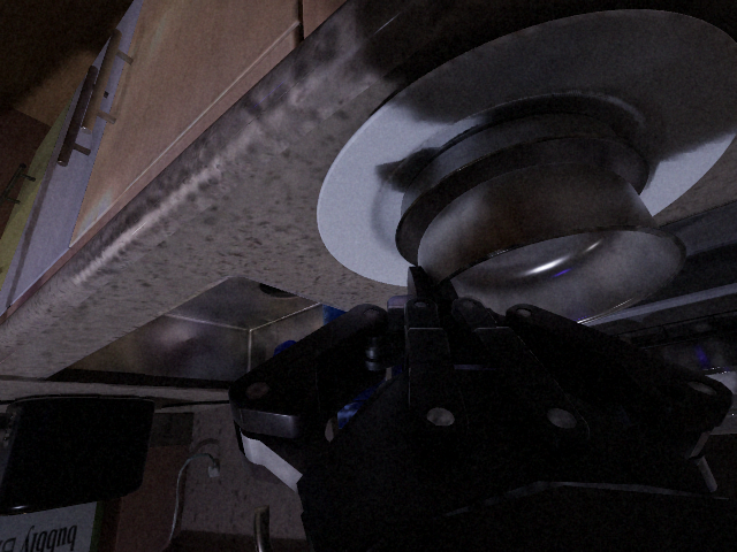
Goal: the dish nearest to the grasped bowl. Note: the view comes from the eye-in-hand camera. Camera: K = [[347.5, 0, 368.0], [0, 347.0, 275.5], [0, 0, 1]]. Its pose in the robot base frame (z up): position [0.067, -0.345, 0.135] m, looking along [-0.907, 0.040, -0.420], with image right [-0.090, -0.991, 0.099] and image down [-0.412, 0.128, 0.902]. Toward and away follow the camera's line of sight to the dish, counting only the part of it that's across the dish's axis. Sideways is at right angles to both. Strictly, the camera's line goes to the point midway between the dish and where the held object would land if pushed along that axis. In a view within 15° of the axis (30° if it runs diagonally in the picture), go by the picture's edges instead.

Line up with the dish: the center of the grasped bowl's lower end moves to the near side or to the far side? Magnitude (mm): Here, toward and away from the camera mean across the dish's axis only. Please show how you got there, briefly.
Leading end at (512, 228), dish at (509, 225)
Gap along the axis ≈ 11.1 mm
Pushed straight in, it lands at (507, 211)
Its miss has a component of 14.4 px to the near side
Scale that way ≈ 0.87 px/mm
Offset = 14.4 / 0.87 = 16.6 mm
Answer: far side, 16.6 mm
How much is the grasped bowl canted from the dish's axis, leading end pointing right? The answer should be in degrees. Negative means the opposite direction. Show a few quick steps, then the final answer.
Leading end at (512, 228)
30 mm back along its center line: (529, 278)
If it were straight, that would be at (529, 280)
The difference has a component of 1.1 px right
At about 2.25 px/mm, that's 1.1 / 2.25 = 0.5 mm
Its rear end leans asin(0.5 / 30) = 1° that way, so its leading end points left
Answer: -1
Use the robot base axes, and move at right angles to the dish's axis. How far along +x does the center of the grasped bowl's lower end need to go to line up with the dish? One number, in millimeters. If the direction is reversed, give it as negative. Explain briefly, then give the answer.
Move right ≈ -0.8 mm, along [0.40, -0.92, 0.00]
Move to the far side ≈ 16.6 mm, along [-0.92, -0.40, 0.00]
x: -0.8 × 0.4 + 16.6 × -0.92 = -15.6 mm
Answer: -15.6
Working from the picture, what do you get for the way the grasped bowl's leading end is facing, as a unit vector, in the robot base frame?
[-0.09, -0.02, -1.00]
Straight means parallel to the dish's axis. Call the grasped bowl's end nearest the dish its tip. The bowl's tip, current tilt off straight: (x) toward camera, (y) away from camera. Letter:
y
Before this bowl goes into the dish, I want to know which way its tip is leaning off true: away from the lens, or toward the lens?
Away from the lens
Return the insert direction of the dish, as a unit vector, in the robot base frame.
[0.00, 0.00, -1.00]
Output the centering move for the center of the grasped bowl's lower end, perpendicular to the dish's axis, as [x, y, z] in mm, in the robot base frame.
[-15.5, -5.9, 0.0]
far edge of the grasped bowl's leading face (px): (524, 265)
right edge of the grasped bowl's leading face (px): (610, 195)
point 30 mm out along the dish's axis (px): (524, 271)
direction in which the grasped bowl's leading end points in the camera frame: [-0.07, -0.87, 0.50]
